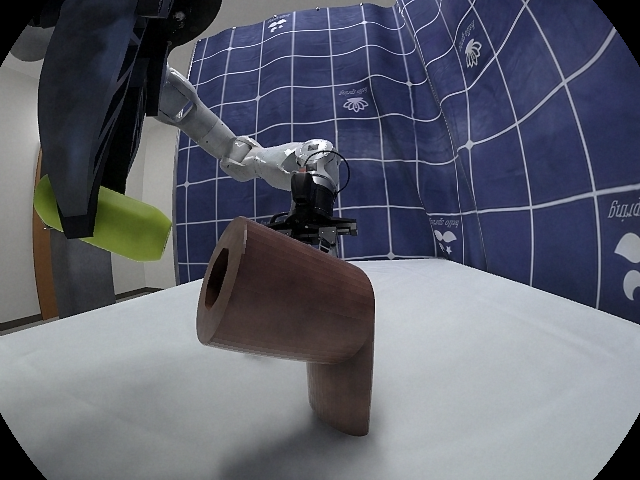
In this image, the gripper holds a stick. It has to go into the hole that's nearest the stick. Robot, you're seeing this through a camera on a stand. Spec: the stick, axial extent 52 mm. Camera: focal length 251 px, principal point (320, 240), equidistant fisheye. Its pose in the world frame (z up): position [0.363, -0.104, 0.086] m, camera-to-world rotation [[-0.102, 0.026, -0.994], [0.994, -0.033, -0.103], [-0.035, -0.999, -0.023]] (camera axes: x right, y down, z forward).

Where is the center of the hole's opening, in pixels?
(215, 278)
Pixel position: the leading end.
(166, 241)
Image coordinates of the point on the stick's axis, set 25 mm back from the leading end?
(101, 217)
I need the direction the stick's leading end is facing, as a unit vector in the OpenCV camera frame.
[0.81, 0.31, 0.50]
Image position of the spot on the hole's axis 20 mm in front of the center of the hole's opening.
(156, 256)
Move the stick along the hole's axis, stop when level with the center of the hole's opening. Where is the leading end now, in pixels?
(216, 260)
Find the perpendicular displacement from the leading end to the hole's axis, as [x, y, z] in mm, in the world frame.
[7.7, 3.8, -4.8]
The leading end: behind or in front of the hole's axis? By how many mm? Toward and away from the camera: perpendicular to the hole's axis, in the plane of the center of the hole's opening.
8.1 mm behind
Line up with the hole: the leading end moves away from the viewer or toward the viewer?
Toward
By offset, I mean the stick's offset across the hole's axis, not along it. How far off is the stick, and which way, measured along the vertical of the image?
5.5 mm toward the top
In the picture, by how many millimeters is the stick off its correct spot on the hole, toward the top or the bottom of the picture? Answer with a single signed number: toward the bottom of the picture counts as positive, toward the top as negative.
-5.5 mm
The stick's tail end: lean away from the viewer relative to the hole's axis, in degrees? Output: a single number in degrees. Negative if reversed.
3
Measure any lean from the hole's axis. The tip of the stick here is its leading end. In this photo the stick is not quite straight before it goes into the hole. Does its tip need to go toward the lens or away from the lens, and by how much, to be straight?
Away from the lens, 3°
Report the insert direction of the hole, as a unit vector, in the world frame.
[-0.60, 0.70, -0.40]
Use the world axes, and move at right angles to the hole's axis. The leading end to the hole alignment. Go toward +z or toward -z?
-z
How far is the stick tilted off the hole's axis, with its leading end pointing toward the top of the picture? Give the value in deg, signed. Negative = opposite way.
2
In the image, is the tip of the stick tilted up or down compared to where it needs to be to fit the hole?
up
